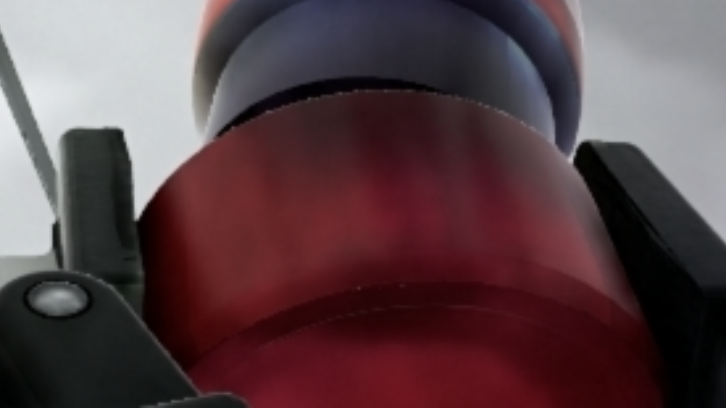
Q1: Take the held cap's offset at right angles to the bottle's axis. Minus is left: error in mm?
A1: -0.7 mm
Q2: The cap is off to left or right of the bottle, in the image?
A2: Left
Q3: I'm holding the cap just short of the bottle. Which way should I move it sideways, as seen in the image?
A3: Right.
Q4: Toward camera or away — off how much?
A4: 0.7 mm toward the camera.
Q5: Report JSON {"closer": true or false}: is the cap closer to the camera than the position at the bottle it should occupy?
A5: {"closer": true}
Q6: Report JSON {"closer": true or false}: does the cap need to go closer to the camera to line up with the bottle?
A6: {"closer": false}
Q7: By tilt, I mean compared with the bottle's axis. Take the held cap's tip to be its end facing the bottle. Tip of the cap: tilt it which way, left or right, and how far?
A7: 11° to the right
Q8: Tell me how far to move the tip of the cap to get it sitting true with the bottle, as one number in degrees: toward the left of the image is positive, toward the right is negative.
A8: -11°
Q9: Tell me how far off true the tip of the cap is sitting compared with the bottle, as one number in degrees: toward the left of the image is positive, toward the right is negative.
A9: 11°
